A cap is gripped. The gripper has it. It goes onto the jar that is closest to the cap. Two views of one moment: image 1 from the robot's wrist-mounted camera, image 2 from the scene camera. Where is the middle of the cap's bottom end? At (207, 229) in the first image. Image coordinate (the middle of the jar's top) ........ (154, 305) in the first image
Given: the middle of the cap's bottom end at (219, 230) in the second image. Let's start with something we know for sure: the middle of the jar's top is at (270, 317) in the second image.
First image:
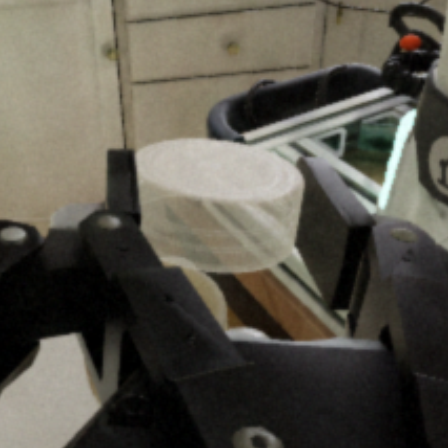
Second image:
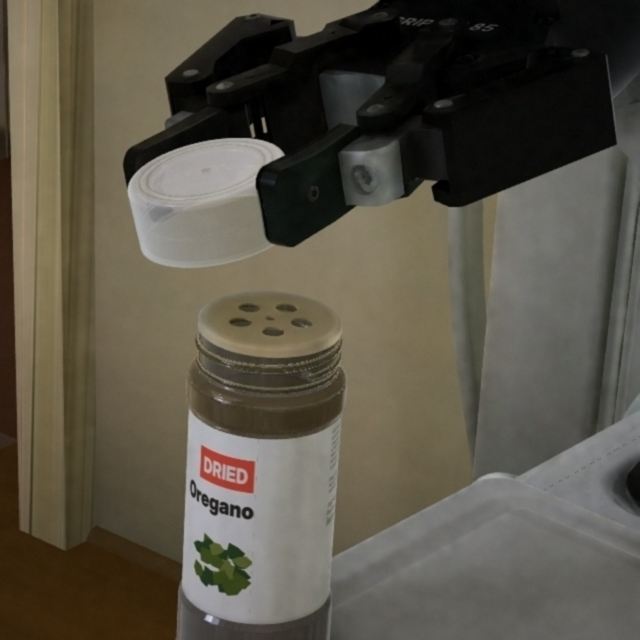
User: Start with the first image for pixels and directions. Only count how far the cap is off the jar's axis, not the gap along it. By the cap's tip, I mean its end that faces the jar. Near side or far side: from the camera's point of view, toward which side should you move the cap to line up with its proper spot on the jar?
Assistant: Near side

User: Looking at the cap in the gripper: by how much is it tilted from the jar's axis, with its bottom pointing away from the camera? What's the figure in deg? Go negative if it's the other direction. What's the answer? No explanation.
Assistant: -11

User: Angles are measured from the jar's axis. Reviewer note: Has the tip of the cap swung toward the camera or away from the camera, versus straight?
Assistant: The tip has swung 11° toward the camera.

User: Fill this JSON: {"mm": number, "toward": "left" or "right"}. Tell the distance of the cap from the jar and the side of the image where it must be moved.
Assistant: {"mm": 15, "toward": "left"}

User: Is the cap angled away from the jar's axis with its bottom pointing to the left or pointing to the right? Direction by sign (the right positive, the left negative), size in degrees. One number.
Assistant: -8

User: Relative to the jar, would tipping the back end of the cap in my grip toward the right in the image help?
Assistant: No
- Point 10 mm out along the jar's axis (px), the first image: (152, 279)
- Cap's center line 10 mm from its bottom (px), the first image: (211, 195)
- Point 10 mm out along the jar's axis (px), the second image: (271, 284)
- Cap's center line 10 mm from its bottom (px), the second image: (211, 197)
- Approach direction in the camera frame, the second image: [-0.05, 0.91, 0.41]
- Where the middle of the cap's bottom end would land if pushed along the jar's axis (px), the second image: (216, 305)
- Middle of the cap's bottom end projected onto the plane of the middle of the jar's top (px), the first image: (209, 290)

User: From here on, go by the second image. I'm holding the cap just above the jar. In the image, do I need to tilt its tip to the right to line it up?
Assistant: No

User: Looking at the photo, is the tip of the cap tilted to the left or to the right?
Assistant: To the right.
